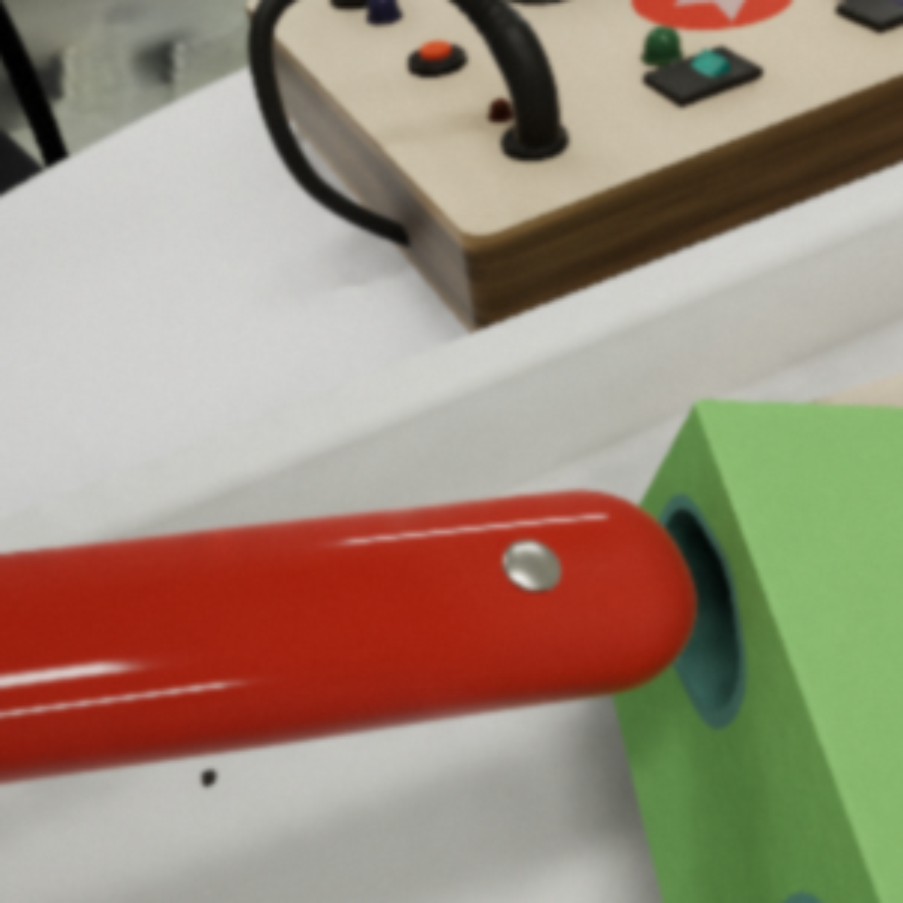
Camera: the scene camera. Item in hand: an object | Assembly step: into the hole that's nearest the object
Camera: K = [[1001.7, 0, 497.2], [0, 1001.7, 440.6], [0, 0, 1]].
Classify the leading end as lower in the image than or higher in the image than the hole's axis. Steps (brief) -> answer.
Leading end at (683, 576), hole at (695, 606)
Gap along the axis ≈ 2.5 mm
Pushed straight in, it lands at (708, 575)
Its miss has a component of 30.3 px up in the image
Scale that way ≈ 10.96 px/mm
Offset = 30.3 / 10.96 = 2.8 mm
So: higher
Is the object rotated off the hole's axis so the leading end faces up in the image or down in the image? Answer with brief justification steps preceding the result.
Leading end at (683, 576)
50 mm back along its center line: (87, 652)
If it were straight, that would be at (91, 583)
The difference has a component of 67.7 px down in the image
At about 13.62 px/mm, that's 67.7 / 13.62 = 5.0 mm
Its tail end leans asin(5.0 / 50) = 6° that way, so its leading end points up in the image
So: up
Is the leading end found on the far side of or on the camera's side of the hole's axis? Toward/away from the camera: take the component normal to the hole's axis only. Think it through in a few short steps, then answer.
Leading end at (683, 576), hole at (695, 606)
Gap along the axis ≈ 2.5 mm
Pushed straight in, it lands at (708, 575)
Its miss has a component of 13.9 px towards the camera
Scale that way ≈ 5.0 px/mm
Offset = 13.9 / 5.0 = 2.8 mm
So: camera's side
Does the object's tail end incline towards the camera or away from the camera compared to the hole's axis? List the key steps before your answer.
If it were straight, the object would be seen about 64° from end-on
It's seen about 58° from end-on
Its tail end leans 64 - 58 = 6° towards the camera, so its leading end points away from the camera
So: towards
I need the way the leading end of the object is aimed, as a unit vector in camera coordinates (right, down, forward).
[0.93, -0.06, 0.37]
